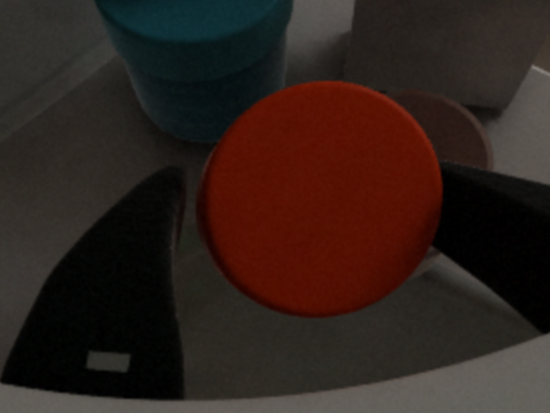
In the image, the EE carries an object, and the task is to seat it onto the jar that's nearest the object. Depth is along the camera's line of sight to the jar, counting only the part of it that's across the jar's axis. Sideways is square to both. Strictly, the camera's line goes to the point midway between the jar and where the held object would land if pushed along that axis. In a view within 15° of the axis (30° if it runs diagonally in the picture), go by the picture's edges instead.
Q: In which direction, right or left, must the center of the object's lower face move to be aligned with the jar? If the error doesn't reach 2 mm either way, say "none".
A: Right
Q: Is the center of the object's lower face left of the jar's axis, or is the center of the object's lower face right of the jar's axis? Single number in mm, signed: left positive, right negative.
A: 22
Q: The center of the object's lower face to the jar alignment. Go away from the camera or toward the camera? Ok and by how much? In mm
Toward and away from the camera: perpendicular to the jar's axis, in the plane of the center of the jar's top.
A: Away, 27 mm
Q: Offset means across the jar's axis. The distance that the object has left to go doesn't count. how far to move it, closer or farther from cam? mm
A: farther, 27 mm
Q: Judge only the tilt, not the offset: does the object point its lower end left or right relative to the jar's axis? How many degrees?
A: Left, 17 degrees
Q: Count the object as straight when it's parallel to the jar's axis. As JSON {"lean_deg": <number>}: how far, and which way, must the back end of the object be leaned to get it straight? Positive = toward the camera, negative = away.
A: {"lean_deg": -11}
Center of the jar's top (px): (411, 162)
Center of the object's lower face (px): (309, 202)
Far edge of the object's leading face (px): (354, 106)
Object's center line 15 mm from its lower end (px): (326, 198)
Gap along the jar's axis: 19 mm
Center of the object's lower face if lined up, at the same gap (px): (425, 133)
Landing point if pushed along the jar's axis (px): (305, 223)
